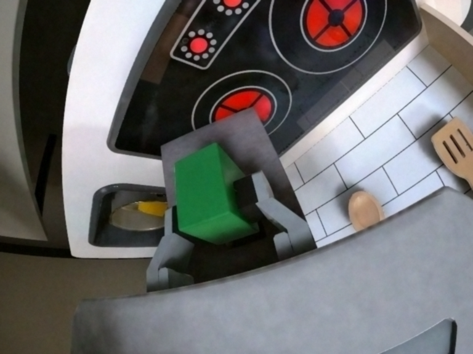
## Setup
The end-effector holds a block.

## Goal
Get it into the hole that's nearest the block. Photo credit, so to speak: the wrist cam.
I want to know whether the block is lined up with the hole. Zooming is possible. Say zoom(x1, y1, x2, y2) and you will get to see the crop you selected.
zoom(180, 160, 290, 270)
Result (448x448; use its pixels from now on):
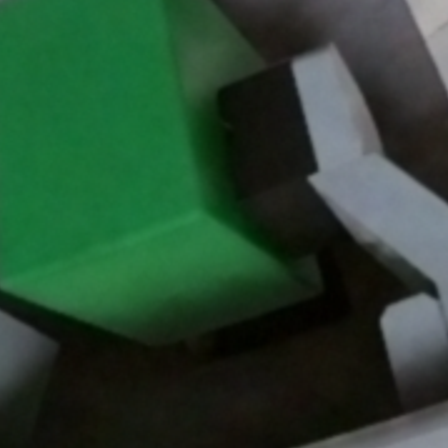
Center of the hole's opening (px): (238, 230)
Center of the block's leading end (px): (213, 200)
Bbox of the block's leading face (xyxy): [118, 59, 328, 350]
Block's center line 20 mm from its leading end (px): (145, 151)
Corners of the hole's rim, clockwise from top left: (134, 155), (279, 99), (354, 313), (193, 368)
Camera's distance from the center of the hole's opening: 14.5 cm
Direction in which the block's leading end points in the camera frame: [0.41, 0.43, 0.80]
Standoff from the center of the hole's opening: 17 mm
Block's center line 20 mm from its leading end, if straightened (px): (169, 154)
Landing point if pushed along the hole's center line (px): (242, 231)
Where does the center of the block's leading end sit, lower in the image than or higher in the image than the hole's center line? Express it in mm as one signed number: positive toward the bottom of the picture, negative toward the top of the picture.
0
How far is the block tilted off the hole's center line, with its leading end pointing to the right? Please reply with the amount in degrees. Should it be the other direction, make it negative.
10
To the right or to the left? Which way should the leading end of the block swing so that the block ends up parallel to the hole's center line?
Left
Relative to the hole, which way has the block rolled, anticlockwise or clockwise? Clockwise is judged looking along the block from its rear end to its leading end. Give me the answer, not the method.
Clockwise
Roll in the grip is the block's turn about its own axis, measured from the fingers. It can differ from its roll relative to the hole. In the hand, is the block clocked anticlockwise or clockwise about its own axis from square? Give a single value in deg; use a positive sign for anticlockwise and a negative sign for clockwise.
-1
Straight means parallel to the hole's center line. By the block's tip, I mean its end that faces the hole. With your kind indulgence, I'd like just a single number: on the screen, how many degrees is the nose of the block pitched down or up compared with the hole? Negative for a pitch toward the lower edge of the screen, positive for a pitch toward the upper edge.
-2°
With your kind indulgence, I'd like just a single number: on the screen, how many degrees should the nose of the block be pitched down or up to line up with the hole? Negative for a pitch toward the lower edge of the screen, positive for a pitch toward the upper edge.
+2°
